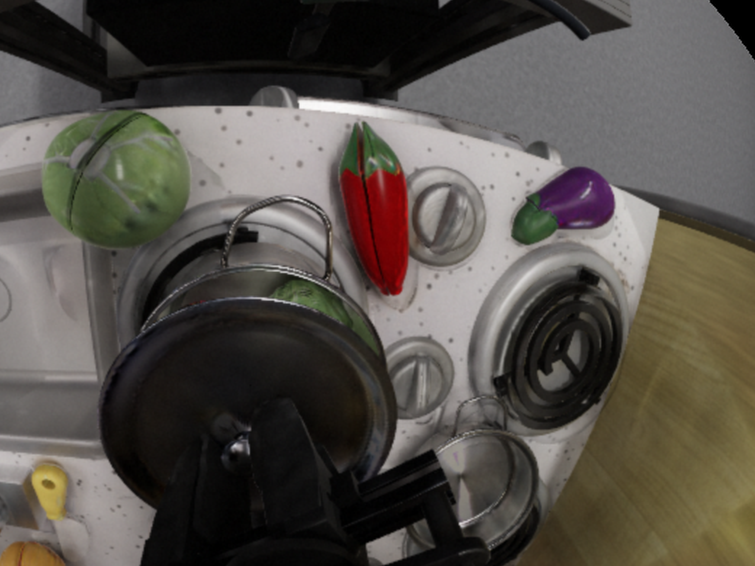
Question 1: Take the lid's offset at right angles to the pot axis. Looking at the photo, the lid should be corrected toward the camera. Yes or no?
Yes
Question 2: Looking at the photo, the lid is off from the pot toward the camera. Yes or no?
No
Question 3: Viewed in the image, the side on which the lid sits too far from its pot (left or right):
Left
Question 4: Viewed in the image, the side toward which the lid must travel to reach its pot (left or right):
Right
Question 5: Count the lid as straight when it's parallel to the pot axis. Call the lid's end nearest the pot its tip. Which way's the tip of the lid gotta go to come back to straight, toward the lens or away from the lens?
Away
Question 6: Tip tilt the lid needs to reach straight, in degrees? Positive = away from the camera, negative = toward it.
+4°
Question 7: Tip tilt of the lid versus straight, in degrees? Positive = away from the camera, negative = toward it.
-4°
